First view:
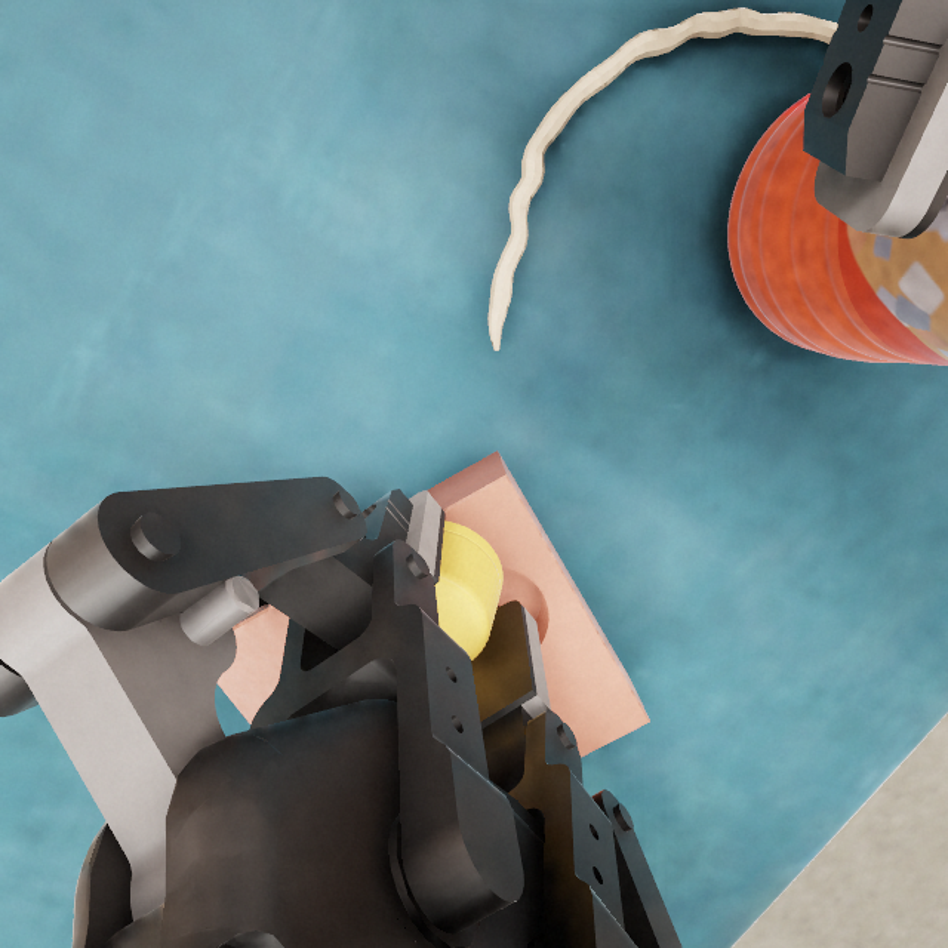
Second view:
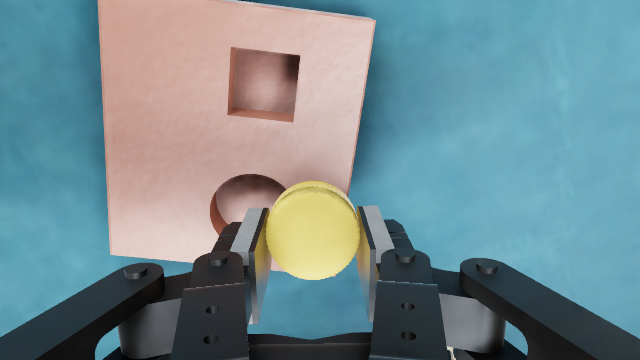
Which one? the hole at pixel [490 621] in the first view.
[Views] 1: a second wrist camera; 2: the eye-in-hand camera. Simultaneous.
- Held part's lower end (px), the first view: (442, 572)
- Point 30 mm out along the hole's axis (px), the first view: (502, 685)
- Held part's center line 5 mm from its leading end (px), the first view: (438, 584)
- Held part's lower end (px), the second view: (313, 223)
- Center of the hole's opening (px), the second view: (253, 214)
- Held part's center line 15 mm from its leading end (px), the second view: (313, 231)
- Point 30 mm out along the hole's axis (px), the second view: (241, 256)
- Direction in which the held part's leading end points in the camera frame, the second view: [-0.01, -0.07, 1.00]
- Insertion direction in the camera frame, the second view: [-0.01, -0.37, 0.93]
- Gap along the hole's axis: 7 mm
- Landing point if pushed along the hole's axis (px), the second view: (313, 214)
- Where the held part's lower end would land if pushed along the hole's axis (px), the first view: (441, 560)
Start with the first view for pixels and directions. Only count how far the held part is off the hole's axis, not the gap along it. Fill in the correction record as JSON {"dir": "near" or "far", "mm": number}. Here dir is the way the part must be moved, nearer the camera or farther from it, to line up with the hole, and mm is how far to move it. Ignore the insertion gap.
{"dir": "far", "mm": 19}
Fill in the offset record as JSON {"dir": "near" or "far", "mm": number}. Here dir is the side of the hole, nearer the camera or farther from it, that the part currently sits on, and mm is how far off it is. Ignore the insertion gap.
{"dir": "near", "mm": 19}
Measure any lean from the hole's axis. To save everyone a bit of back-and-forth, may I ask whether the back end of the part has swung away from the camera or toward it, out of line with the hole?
Away
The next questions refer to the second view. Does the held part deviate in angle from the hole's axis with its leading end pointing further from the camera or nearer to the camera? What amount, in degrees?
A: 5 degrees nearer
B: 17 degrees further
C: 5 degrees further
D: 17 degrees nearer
B
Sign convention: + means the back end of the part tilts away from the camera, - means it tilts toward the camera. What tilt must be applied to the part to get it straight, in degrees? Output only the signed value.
+17
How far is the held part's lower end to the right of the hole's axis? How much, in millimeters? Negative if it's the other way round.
22
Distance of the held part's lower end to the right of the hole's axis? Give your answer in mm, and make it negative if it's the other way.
22
